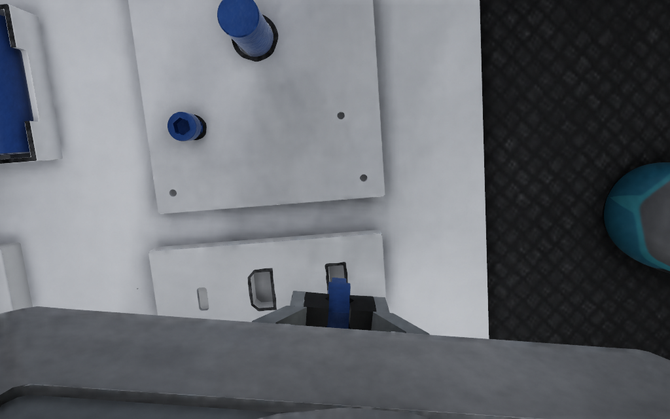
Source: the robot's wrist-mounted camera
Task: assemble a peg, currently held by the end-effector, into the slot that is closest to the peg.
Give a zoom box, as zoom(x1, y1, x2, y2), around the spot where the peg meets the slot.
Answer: zoom(270, 230, 400, 360)
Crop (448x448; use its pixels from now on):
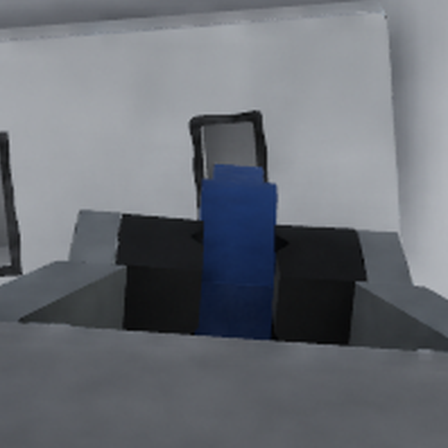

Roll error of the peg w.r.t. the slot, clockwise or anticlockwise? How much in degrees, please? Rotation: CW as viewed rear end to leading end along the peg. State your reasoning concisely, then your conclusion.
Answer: Across its leading end, its midline runs from (209, 230) to (257, 233)
Matched to the slot, that would run from (209, 233) to (257, 230)
So it's rolled about 8° clockwise
Final answer: clockwise, 8°

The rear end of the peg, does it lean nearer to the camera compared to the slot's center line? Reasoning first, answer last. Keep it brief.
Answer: If it were straight, the peg would be seen about 20° from end-on
It's seen about 23° from end-on
Its rear end leans 23 - 20 = 3° further from the camera, so its leading end points nearer to the camera
Final answer: no

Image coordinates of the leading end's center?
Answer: (233, 231)

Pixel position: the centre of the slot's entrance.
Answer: (232, 189)

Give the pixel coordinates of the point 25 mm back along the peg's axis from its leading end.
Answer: (233, 322)

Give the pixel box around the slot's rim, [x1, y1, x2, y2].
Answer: [200, 121, 263, 256]

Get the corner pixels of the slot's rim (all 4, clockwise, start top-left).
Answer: (200, 125), (254, 121), (263, 252), (210, 256)

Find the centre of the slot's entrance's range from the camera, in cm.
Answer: 22.5 cm

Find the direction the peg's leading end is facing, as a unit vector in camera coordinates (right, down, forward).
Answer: [0.01, -0.22, 0.98]

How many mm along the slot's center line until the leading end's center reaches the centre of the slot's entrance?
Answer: 21.8 mm

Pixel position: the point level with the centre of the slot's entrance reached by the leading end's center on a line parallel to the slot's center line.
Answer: (232, 178)

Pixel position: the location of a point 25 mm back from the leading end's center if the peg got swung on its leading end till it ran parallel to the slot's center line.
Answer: (235, 309)

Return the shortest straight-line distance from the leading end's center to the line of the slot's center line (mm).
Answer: 1.6 mm
